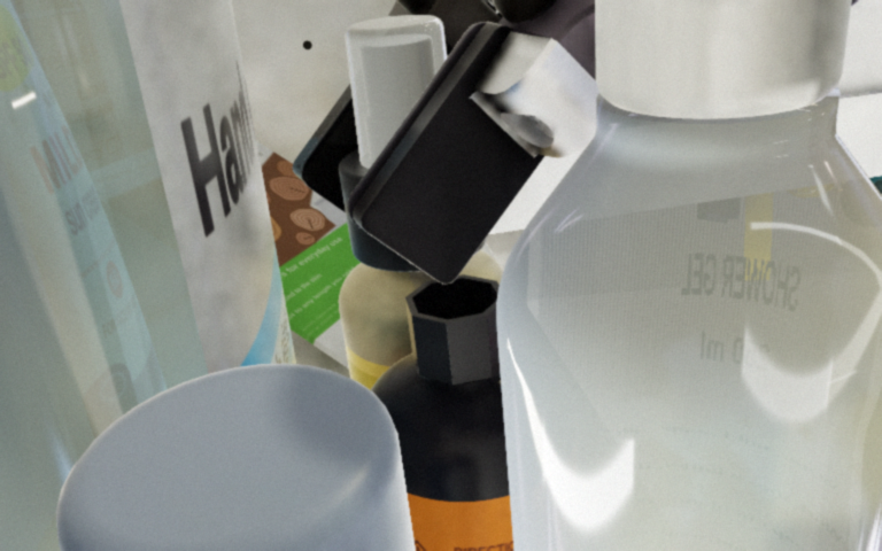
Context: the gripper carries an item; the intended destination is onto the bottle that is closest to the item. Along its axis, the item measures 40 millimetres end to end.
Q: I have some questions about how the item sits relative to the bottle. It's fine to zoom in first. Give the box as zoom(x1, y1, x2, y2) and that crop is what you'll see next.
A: zoom(90, 0, 630, 540)
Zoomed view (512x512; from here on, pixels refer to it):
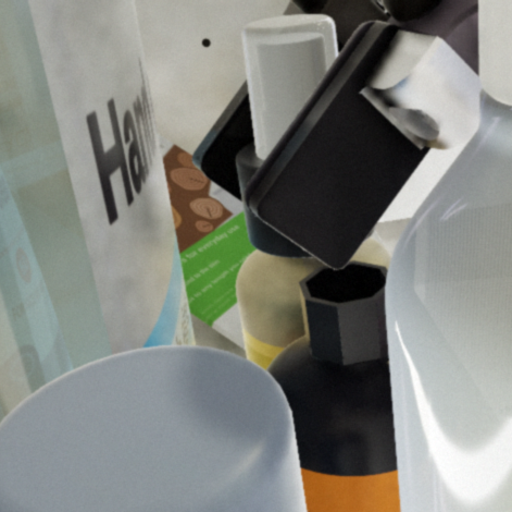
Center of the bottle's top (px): (346, 282)
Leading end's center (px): (312, 230)
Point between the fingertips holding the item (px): (257, 214)
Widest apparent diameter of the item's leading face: 129 px
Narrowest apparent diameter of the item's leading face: 52 px
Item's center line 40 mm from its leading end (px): (287, 21)
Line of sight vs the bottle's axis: 63°
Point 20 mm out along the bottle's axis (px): (337, 193)
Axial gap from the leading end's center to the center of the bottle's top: 14.2 mm
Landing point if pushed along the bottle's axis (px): (320, 293)

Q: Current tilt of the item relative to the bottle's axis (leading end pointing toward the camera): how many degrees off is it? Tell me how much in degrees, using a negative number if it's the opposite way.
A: -1

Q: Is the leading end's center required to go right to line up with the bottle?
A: Yes

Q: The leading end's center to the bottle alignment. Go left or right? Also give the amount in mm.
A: Right, 5.7 mm

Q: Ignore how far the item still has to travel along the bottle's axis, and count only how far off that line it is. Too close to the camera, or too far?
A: Too close.

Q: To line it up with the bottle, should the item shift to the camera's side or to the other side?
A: the other side
